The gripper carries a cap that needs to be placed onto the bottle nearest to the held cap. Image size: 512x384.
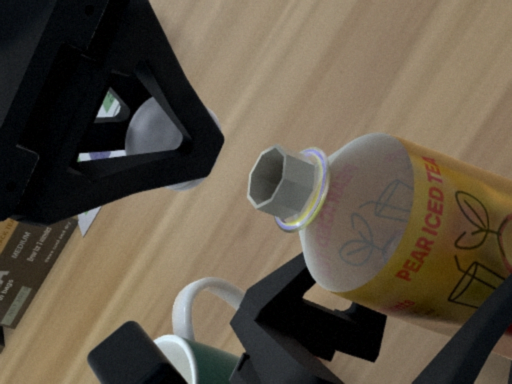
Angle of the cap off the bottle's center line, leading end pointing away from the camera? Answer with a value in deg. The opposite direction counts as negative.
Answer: 18.1
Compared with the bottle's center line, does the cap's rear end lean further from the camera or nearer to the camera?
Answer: nearer
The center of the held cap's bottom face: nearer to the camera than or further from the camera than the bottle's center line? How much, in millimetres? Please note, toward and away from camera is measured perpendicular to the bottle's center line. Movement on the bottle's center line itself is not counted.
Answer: 0 mm
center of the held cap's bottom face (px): [187, 148]
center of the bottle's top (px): [266, 176]
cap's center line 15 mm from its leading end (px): [156, 134]
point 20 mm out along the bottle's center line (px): [218, 157]
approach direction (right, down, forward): [0.81, 0.31, 0.50]
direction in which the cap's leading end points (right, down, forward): [0.62, 0.25, 0.74]
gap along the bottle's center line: 32 mm
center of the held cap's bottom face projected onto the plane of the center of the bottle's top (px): [265, 178]
